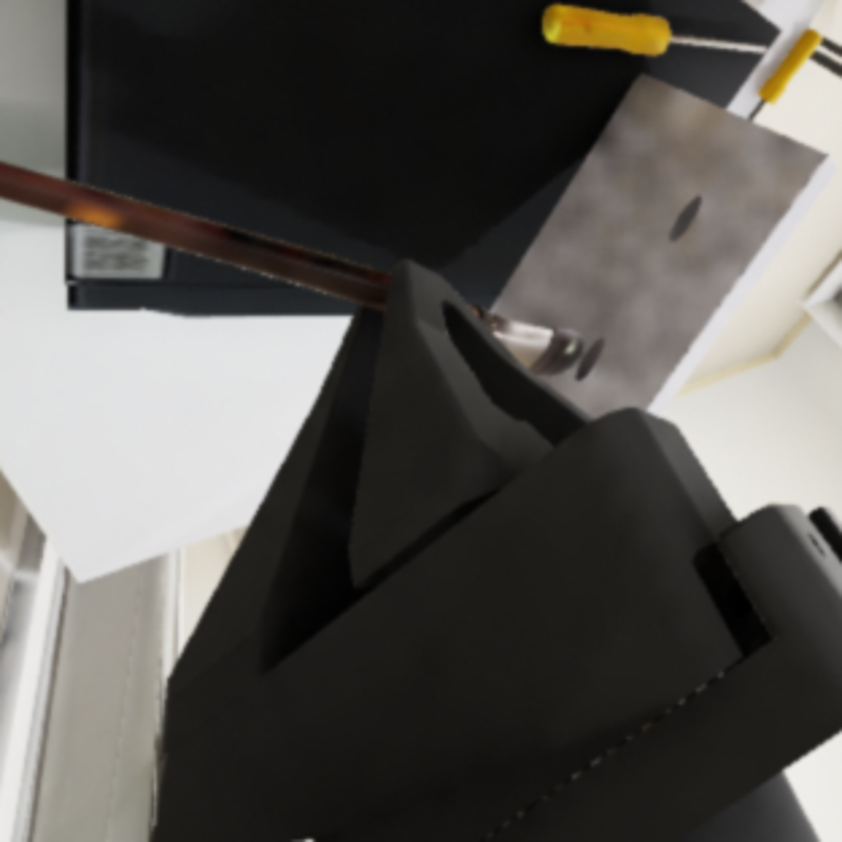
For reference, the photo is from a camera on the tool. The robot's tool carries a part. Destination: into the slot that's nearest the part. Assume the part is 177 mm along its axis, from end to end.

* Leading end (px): x=577, y=360
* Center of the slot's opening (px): x=589, y=359
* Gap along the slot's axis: 10.8 mm
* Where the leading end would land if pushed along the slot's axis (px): x=593, y=361
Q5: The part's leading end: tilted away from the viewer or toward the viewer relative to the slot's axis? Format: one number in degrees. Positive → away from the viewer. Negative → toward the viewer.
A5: +10
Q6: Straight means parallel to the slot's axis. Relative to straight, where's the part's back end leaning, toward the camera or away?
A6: It's leaning toward the camera.
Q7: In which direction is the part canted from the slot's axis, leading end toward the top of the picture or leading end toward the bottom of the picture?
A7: Down
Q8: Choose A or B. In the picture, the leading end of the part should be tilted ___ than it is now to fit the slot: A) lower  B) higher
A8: B
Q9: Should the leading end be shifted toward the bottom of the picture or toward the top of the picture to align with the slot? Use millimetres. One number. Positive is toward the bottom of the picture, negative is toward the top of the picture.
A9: -0.6
